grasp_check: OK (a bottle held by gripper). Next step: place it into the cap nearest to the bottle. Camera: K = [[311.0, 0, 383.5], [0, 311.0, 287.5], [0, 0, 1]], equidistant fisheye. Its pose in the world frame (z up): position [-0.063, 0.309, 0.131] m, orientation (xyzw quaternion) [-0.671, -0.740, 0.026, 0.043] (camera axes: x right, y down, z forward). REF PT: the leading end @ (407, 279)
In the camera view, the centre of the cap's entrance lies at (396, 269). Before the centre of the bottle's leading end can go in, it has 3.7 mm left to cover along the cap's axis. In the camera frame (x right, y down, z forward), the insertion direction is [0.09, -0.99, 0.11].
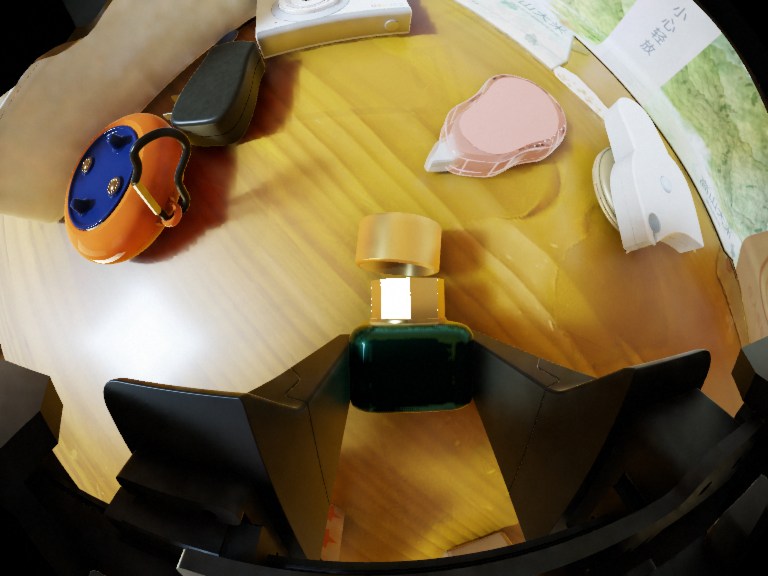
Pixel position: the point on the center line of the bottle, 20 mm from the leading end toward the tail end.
(408, 336)
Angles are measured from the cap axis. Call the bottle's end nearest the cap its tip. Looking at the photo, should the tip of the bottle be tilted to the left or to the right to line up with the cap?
To the right.
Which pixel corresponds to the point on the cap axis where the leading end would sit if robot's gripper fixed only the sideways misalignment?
(395, 279)
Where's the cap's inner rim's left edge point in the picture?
(359, 266)
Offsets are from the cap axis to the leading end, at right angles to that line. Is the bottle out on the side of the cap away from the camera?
No
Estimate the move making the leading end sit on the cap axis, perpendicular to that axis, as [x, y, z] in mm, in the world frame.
[0.0, -3.9, -3.8]
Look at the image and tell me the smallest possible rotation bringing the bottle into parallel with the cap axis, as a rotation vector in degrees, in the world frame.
[0, -2, -6]
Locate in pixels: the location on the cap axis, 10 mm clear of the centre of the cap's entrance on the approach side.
(394, 296)
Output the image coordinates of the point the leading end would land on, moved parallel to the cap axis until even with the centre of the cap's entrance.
(408, 268)
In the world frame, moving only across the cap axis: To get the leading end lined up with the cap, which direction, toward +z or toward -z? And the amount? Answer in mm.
-z, 3.8 mm
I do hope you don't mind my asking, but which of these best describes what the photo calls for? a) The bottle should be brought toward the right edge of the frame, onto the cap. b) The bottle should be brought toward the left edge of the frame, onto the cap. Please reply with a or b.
b
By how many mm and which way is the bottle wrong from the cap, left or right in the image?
4.2 mm right
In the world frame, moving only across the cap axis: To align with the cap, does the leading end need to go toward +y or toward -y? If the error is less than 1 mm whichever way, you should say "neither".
-y
